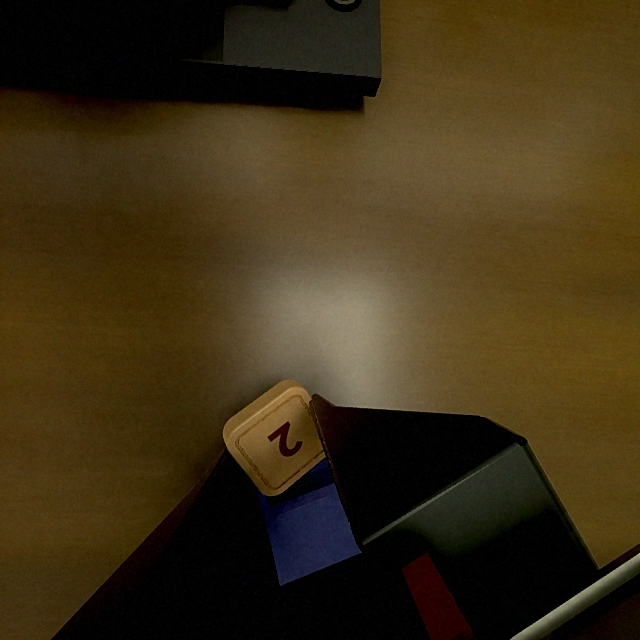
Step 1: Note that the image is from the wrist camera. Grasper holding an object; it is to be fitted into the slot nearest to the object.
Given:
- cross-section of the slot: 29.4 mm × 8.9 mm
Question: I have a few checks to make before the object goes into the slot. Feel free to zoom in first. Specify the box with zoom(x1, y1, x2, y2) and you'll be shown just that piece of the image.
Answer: zoom(200, 330, 470, 600)
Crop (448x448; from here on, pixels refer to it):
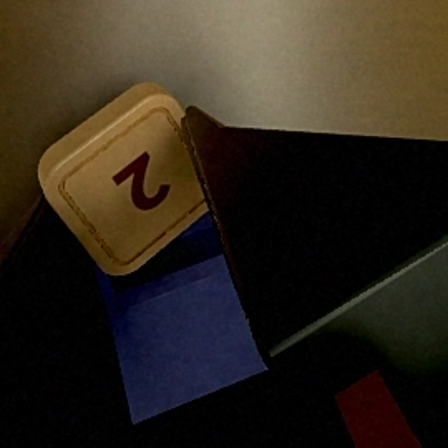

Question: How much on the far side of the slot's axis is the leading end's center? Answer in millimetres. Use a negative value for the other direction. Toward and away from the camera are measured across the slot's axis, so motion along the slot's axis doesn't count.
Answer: -8.4

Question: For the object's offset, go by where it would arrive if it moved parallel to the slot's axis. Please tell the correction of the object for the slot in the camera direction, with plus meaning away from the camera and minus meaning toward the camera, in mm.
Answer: +8.4 mm

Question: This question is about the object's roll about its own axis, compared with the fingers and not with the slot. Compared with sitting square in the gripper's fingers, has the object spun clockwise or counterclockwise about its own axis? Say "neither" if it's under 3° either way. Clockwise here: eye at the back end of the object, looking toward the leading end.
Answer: Counterclockwise

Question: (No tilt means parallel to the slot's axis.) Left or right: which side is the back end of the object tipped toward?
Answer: Left

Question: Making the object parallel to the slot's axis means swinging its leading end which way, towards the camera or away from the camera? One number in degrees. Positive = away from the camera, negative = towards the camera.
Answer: -1

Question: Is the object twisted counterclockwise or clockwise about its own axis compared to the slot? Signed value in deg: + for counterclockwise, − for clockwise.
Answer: 13

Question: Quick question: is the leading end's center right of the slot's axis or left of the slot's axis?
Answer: Right
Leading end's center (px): (169, 227)
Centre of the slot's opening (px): (171, 256)
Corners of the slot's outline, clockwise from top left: (104, 266), (230, 220), (241, 246), (107, 297)
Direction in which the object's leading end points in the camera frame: [0.45, 0.82, 0.35]
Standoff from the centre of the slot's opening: 13.9 mm
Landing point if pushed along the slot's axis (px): (187, 282)
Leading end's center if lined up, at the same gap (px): (155, 204)
